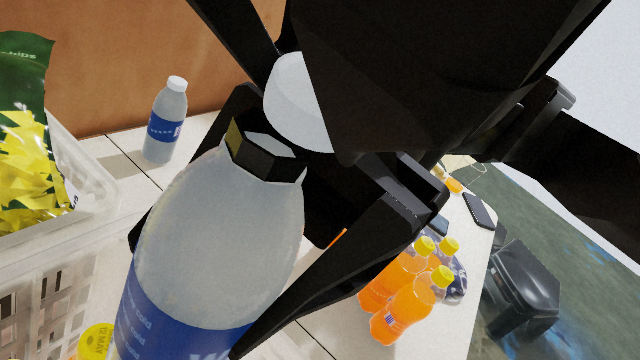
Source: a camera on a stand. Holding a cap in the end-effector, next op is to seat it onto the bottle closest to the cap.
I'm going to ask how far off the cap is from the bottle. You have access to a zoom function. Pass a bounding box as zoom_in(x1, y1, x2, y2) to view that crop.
zoom_in(160, 20, 400, 260)
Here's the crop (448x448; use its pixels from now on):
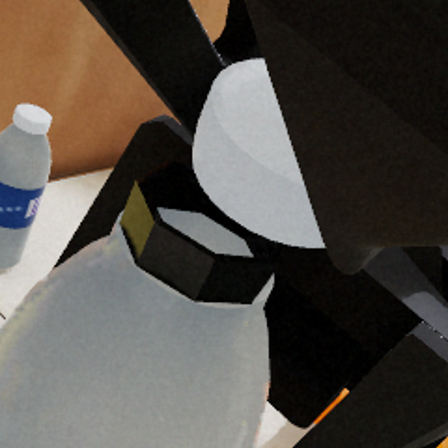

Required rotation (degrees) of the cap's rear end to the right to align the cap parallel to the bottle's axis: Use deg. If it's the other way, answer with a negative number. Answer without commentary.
+4

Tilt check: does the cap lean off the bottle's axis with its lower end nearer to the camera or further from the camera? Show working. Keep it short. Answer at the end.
If it were straight, the cap would be seen about 65° from end-on
It's seen about 53° from end-on
Its rear end leans 65 - 53 = 12° nearer to the camera, so its lower end points further from the camera
Answer: Further

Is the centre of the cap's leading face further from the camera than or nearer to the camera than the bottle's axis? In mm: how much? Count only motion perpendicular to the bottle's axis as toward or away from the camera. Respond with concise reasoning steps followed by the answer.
Lower end at [285, 177], bottle at [218, 210]
Gap along the axis ≈ 6.2 mm
Pushed straight on, it lands at [267, 208]
Its miss has a component of 25.3 px further from the camera
Scale that way ≈ 3.1 px/mm
Offset = 25.3 / 3.1 = 8.2 mm
Answer: Further, 8.2 mm

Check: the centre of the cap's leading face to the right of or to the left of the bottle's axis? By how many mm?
Right, 6.6 mm

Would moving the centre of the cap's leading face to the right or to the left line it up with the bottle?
Left
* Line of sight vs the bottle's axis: 60°
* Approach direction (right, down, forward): [-0.45, 0.71, 0.54]
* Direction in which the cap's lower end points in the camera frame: [-0.35, 0.61, 0.71]
